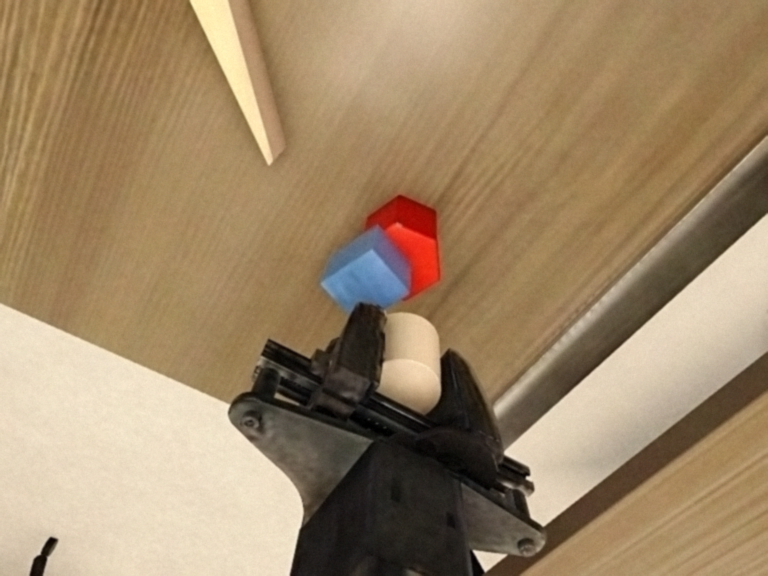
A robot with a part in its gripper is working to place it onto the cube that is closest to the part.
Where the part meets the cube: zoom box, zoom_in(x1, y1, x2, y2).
zoom_in(220, 90, 540, 410)
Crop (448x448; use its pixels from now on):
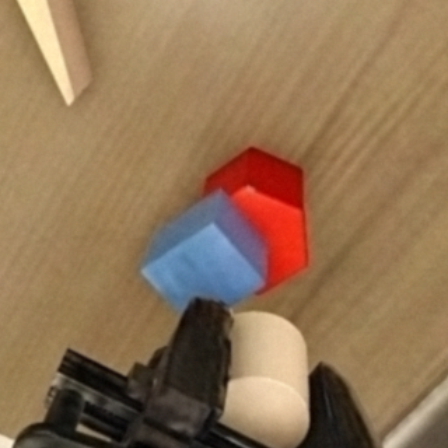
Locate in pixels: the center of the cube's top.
(202, 278)
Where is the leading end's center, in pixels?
(254, 353)
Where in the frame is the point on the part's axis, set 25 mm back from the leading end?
(250, 411)
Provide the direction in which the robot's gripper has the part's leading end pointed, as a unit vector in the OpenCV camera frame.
[0.07, -0.51, 0.86]
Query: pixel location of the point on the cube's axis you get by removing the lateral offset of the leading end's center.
(192, 328)
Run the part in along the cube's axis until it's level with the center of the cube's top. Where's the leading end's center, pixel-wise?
(258, 301)
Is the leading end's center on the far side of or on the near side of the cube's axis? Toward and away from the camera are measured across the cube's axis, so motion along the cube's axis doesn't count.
far side
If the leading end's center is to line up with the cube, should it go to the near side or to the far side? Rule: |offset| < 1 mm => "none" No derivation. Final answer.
near side
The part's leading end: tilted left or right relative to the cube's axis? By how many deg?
right, 0.1 degrees
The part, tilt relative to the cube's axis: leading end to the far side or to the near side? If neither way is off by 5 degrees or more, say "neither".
neither
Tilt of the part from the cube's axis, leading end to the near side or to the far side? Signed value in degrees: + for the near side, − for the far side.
0.9
